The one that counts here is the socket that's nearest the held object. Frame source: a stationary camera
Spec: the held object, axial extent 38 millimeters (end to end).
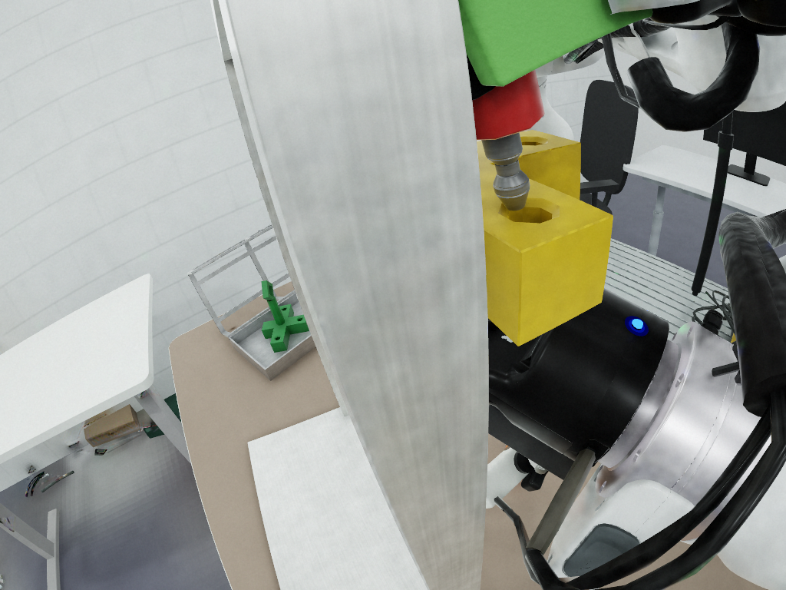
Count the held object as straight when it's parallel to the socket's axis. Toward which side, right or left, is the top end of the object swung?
left
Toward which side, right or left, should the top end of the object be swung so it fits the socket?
right
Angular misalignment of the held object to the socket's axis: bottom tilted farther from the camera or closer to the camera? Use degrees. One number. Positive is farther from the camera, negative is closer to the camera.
5
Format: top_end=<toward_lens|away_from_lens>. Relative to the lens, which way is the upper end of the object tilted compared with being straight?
top_end=toward_lens
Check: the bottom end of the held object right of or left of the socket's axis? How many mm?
3 mm left
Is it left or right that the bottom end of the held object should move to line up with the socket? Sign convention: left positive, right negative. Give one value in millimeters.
-3
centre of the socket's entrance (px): (529, 209)
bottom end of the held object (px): (516, 207)
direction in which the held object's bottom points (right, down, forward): [0.33, 0.75, 0.58]
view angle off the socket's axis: 66 degrees
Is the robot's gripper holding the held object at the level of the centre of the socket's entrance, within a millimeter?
yes
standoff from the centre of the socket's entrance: 1 mm
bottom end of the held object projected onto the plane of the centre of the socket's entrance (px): (516, 211)
